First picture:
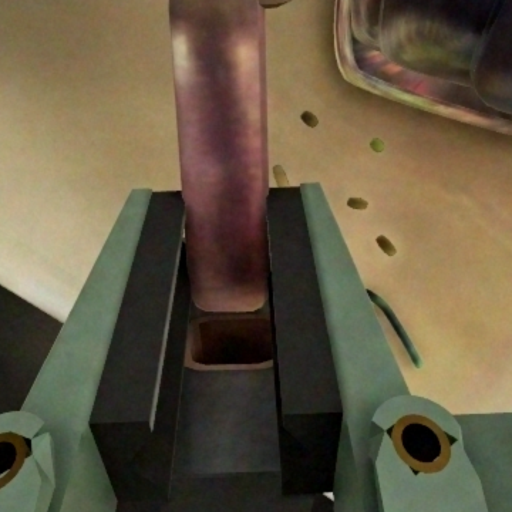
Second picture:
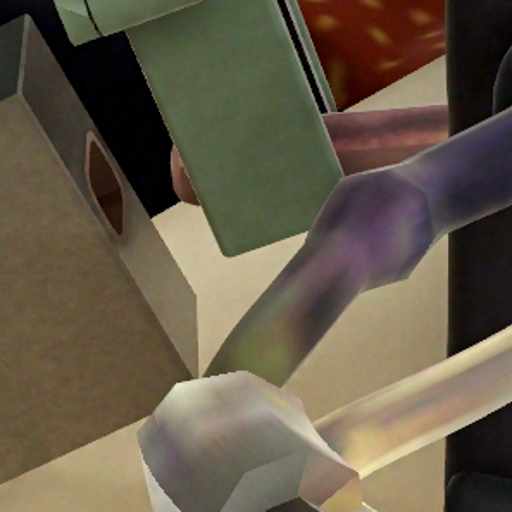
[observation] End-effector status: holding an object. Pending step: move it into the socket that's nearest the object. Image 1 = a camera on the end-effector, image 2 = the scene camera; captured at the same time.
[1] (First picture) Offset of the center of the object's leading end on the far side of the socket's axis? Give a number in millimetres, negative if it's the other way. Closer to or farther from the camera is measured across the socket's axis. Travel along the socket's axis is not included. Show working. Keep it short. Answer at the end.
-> The first picture: leading end at [233, 306], socket at [235, 340]
The second picture: leading end at [170, 168], socket at [106, 187]
Let g be the gap along the axis, d the offset away from the first picture's camera, and s the offset to the right in the first picture
s ≈ 0.1 mm
In the first picture it looks 7.4 mm out along the axis: 0.5 g + 0.87 d = 7.4
In the second picture it looks 11.1 mm out along the axis: 0.98 g + 0.09 d - 0.2 s = 11.1
Solving: g = 11.2 mm, d = 2.1 mm
So: +2.1
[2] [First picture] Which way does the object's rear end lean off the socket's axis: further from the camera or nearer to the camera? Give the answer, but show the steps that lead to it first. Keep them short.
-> If it were straight, the object would be seen about 34° from end-on
It's seen about 57° from end-on
Its rear end leans 57 - 34 = 23° further from the camera, so its leading end points nearer to the camera
So: further
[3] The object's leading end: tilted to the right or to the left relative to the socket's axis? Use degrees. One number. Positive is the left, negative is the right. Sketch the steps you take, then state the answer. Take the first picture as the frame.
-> Leading end at [233, 306]
50 mm back along its center line: [221, 89]
If it were straight, that would be at [225, 128]
The difference has a component of 2.0 px to the left
At about 5.5 px/mm, that's 2.0 / 5.5 = 0.4 mm
Its rear end leans asin(0.4 / 50) = 0° that way
So: 0
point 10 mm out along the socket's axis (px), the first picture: [233, 317]
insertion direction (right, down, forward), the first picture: [0.00, 0.78, 0.62]
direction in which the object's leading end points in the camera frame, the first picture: [0.04, 0.96, 0.27]
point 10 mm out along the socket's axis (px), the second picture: [158, 161]
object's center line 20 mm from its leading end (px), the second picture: [290, 157]
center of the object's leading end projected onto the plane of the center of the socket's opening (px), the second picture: [112, 197]
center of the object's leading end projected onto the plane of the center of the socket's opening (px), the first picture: [235, 332]
